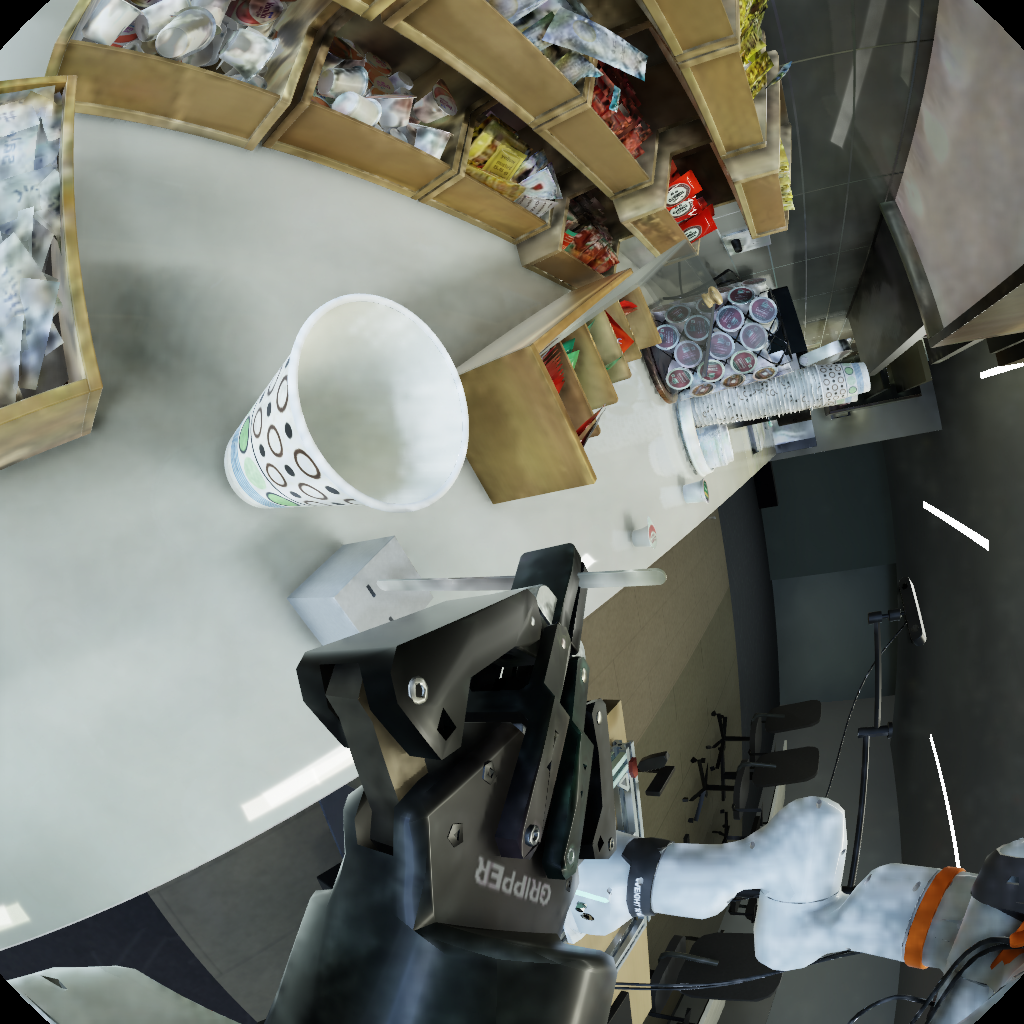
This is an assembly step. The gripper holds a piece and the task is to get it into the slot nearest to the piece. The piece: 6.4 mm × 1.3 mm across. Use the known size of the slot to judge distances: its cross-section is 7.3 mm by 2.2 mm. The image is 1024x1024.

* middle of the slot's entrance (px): (371, 590)
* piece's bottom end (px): (378, 585)
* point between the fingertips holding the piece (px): (556, 562)
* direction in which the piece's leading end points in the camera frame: [-0.81, 0.11, 0.57]
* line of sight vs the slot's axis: 37°
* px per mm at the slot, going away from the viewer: 1.6
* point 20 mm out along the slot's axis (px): (396, 589)

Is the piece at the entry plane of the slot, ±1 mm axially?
no
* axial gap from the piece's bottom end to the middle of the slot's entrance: 5.9 mm
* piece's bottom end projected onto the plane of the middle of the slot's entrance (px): (371, 585)

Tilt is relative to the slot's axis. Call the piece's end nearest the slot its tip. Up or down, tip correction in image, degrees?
Down 2°

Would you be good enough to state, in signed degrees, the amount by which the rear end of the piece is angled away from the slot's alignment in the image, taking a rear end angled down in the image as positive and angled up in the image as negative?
+2°

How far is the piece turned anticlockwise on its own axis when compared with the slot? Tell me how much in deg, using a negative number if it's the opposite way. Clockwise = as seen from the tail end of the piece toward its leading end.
+1

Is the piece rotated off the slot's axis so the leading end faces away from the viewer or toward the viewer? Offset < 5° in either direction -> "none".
none
